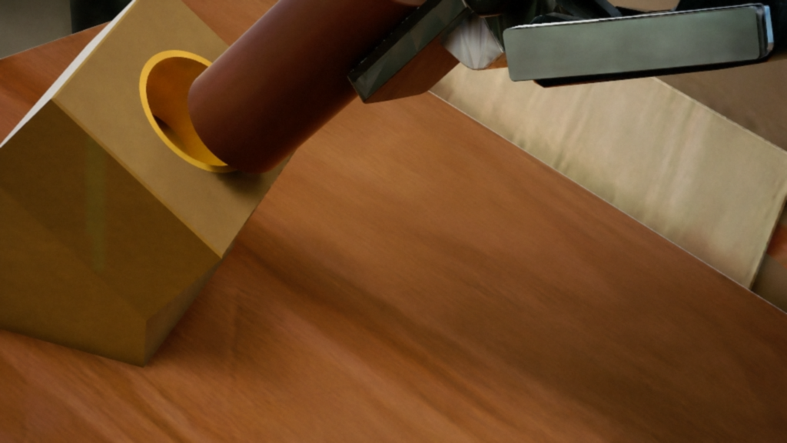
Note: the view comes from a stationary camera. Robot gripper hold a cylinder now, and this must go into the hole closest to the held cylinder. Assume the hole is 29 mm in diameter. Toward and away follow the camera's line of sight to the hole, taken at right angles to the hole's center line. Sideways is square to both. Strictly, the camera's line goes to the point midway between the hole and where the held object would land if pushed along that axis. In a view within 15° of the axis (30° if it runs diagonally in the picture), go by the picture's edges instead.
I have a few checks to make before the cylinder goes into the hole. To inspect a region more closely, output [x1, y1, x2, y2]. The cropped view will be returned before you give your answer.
[90, 0, 510, 420]
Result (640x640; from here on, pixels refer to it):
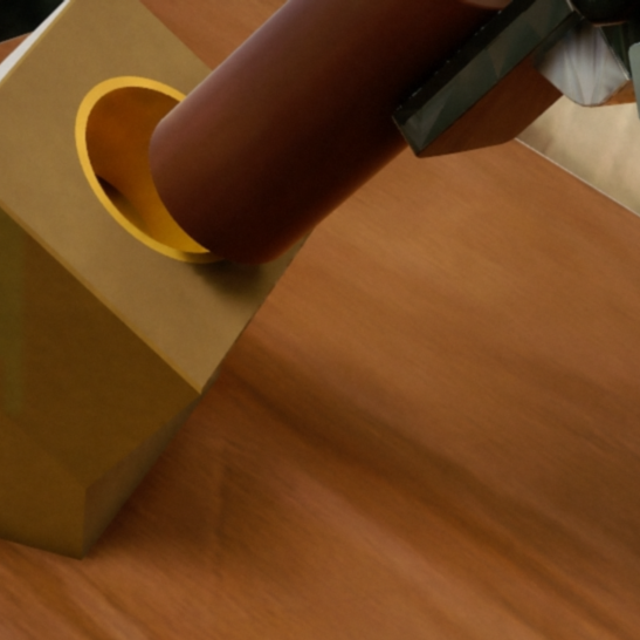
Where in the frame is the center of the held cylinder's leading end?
(223, 186)
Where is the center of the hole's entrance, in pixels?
(166, 168)
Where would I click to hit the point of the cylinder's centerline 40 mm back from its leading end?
(382, 44)
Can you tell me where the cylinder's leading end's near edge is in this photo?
(178, 227)
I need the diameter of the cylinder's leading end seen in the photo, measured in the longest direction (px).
181 px
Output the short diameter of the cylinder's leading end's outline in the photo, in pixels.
118 px
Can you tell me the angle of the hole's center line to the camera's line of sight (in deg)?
50°
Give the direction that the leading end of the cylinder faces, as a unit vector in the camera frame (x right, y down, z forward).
[-0.61, 0.48, 0.64]
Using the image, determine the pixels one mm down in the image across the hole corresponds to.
6.7
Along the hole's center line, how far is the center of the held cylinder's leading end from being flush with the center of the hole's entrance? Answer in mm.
6.7 mm
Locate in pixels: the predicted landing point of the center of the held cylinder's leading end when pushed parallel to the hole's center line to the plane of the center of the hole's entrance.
(198, 208)
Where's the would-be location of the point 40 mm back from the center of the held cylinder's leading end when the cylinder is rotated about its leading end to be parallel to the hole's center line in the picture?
(386, 43)
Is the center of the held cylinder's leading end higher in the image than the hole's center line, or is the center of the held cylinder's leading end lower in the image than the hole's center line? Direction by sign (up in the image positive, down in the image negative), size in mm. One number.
-7.6
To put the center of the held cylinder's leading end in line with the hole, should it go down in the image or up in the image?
up
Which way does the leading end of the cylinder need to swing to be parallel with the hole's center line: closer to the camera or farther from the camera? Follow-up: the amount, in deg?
closer, 1°
